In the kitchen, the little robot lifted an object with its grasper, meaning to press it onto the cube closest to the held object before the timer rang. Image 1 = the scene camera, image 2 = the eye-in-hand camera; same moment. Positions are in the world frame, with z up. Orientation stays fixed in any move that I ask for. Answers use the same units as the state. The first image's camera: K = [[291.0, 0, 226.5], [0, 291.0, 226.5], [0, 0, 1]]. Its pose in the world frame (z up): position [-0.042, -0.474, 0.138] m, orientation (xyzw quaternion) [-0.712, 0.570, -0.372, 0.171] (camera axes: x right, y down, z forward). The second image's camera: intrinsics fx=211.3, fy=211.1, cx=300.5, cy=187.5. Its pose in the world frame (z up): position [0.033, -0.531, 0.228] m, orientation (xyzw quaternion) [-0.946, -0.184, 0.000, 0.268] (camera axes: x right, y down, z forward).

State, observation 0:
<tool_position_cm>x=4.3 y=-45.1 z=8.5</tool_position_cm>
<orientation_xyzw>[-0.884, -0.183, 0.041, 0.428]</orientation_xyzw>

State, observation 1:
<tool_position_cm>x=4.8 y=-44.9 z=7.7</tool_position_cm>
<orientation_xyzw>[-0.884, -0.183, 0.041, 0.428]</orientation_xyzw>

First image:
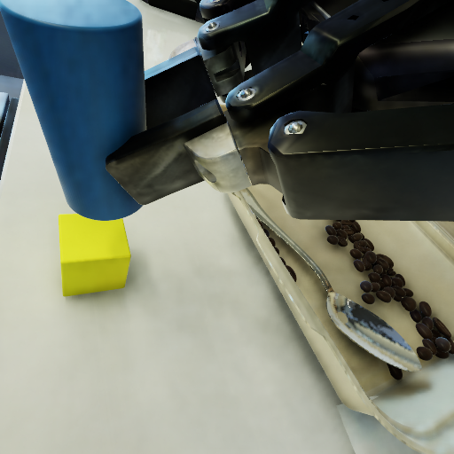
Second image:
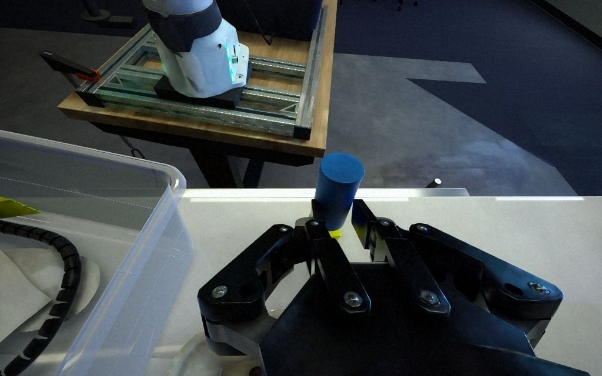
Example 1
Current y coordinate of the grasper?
-44.9 cm
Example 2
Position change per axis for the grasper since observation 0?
x=0.5 y=0.2 z=-0.8
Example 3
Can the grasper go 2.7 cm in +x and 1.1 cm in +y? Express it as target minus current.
x=2.7 y=1.1 z=0.0
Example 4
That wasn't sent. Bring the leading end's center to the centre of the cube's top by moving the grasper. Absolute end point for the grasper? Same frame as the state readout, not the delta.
x=5.0 y=-44.4 z=4.8
